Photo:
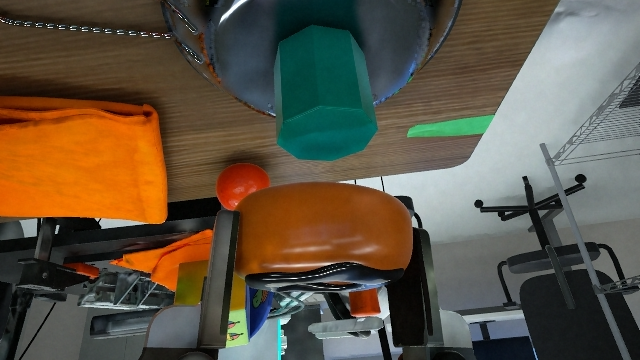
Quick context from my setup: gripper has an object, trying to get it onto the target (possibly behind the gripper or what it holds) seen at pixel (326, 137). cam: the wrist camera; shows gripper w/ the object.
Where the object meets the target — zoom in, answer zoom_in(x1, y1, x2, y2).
zoom_in(230, 40, 500, 310)
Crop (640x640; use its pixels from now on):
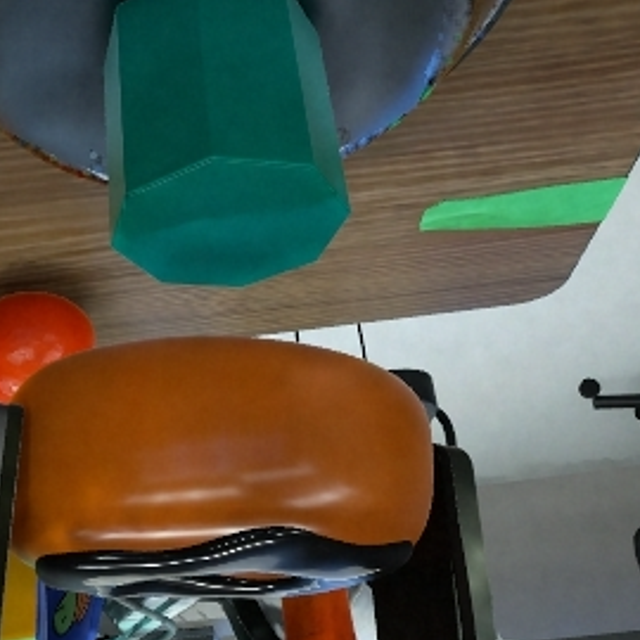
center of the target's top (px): [228, 232]
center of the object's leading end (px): [216, 392]
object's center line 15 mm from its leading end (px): [214, 492]
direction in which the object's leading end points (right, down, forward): [0.02, -0.93, 0.37]
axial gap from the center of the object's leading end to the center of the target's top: 28 mm
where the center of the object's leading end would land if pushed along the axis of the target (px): [201, 232]
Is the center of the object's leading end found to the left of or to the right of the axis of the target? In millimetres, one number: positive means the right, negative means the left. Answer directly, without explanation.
-4
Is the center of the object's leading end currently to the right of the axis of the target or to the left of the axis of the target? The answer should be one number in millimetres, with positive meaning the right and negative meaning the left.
-4
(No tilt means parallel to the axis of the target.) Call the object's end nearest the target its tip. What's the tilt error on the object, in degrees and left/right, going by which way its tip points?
6° right
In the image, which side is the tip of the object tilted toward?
Right
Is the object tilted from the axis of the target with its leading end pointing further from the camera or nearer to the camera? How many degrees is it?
4 deg nearer
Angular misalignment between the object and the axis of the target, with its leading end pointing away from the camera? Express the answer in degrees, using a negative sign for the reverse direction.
-4
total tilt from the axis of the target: 7 deg
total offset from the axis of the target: 5 mm
